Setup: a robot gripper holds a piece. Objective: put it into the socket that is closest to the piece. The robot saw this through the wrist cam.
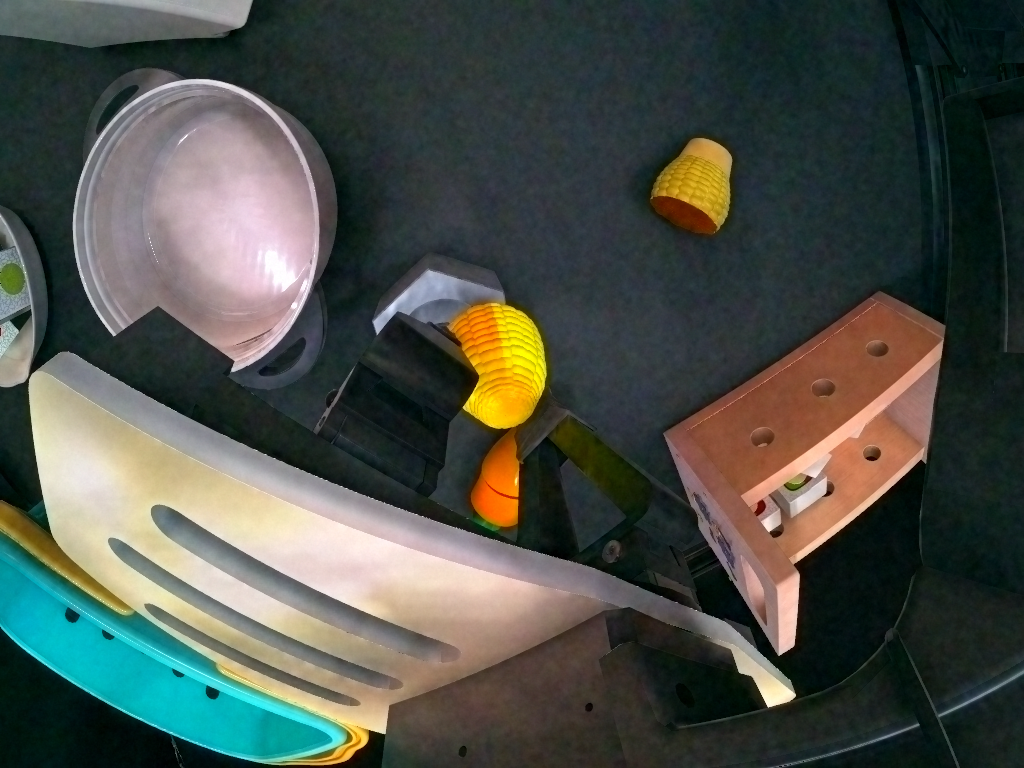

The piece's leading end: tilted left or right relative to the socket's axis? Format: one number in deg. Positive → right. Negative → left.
-0.4
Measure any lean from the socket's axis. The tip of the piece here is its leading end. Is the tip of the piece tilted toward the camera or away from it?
toward
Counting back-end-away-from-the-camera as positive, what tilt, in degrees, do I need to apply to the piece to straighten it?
-10.8 degrees
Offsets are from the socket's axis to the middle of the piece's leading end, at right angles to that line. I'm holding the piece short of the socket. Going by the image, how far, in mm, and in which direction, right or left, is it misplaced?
17.5 mm, right
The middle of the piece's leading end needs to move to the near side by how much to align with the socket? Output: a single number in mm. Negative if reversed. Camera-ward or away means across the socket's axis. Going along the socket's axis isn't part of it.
-5.4
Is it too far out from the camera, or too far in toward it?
Too far in toward the camera, 5.4 mm.
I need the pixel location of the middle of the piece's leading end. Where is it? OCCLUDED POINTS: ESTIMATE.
[490, 343]
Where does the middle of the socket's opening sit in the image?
[445, 341]
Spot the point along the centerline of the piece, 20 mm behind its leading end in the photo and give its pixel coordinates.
[498, 376]
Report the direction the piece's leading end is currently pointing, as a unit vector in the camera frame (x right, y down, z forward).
[-0.18, -0.63, 0.75]
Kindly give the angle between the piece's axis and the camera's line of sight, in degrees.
35.4
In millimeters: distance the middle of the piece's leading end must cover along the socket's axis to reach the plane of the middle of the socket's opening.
21.4 mm
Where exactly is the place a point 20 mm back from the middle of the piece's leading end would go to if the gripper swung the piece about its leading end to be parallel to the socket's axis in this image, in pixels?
[497, 366]
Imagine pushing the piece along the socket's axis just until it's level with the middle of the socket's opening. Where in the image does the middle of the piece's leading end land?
[484, 322]
